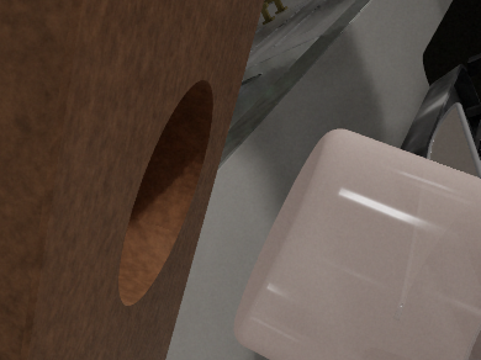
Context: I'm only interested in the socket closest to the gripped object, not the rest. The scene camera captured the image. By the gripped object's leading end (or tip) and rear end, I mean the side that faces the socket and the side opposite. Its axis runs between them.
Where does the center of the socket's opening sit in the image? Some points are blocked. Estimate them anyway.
x=169, y=196
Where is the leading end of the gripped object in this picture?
x=277, y=232
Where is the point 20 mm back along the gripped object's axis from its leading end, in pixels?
x=379, y=277
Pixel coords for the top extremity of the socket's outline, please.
x=209, y=83
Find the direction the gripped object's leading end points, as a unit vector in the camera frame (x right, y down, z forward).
[-0.90, -0.41, 0.15]
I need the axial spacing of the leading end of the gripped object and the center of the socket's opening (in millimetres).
22
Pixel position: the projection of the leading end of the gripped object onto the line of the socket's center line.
x=276, y=233
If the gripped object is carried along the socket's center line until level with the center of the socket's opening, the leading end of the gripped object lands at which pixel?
x=169, y=195
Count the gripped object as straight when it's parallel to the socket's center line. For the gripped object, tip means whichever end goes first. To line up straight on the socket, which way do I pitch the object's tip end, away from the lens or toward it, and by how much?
Away from the lens, 8°
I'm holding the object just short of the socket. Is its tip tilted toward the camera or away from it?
Toward the camera.
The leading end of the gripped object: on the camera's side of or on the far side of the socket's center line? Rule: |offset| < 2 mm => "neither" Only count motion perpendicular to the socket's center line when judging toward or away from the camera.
neither
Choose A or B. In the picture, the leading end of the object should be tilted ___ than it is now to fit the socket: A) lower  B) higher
A
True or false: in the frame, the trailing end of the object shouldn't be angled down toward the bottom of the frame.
True
